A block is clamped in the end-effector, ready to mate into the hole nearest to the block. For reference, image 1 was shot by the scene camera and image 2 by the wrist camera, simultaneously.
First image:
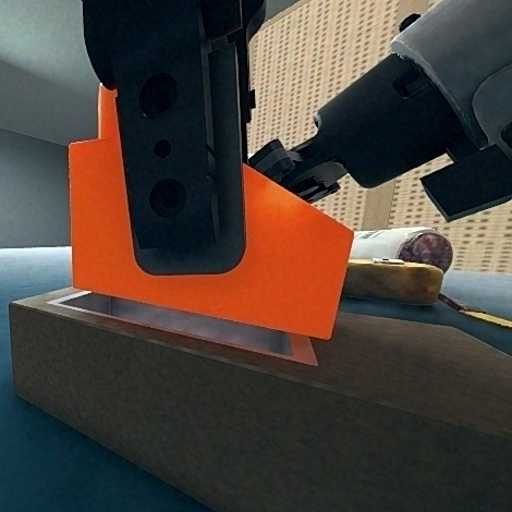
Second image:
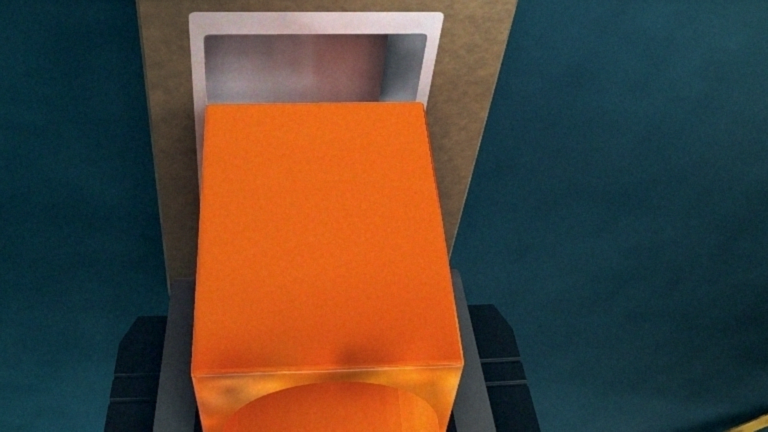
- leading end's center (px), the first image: [184, 292]
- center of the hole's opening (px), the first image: [165, 308]
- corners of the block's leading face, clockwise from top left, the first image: [71, 288], [118, 270], [305, 296], [330, 341]
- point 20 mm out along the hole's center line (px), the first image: [167, 242]
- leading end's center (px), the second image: [314, 238]
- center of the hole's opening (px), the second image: [307, 190]
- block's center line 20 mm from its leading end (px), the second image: [319, 346]
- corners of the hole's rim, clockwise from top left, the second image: [203, 34], [428, 33], [379, 299], [216, 309]
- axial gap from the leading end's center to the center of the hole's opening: 5.5 mm
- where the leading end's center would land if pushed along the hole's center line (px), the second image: [311, 212]
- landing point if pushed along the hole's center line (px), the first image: [183, 310]
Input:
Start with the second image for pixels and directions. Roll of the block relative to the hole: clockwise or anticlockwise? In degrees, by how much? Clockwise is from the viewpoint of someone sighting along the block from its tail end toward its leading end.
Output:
3° anticlockwise
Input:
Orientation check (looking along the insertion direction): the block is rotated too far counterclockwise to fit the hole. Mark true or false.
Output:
True
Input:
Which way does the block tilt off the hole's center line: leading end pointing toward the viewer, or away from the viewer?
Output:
toward
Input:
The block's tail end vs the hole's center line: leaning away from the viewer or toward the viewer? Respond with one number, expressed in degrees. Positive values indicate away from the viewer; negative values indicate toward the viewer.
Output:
2
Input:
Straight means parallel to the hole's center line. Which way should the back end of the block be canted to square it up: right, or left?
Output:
It should be canted right.
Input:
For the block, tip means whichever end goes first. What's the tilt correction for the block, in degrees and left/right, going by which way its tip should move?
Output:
4° left
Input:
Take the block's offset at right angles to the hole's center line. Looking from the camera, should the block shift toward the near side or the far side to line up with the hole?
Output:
Near side
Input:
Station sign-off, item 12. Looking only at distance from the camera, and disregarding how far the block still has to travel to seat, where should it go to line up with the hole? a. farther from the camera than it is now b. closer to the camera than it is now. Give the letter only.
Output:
b
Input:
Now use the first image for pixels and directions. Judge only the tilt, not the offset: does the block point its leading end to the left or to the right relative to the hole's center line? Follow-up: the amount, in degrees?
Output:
1° left
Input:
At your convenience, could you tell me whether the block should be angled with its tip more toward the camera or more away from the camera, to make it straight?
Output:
Toward
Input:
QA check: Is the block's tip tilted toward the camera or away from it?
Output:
The tip is tilted 4° away from the camera.
